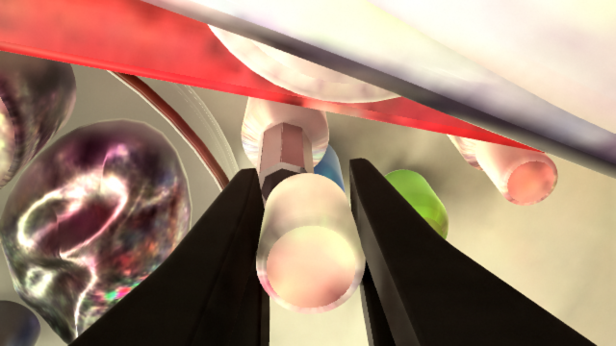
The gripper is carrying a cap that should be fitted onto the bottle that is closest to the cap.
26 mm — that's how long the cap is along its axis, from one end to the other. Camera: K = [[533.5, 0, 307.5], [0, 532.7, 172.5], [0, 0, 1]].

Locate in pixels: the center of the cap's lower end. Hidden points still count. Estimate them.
(307, 212)

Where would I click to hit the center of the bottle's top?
(284, 189)

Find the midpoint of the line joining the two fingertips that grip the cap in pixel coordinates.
(305, 190)

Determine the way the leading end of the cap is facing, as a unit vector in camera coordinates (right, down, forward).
[-0.02, -0.25, 0.97]

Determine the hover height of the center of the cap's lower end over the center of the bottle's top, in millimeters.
5.8

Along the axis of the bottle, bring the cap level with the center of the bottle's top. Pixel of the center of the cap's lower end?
(306, 198)

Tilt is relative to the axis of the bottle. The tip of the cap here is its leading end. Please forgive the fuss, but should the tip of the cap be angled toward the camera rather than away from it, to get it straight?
Yes

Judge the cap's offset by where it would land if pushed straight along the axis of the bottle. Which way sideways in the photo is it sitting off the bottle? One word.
right

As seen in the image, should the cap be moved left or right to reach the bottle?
Left

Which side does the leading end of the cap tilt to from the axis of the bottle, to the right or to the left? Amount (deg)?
0°

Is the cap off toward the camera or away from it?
away

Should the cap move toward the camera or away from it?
toward
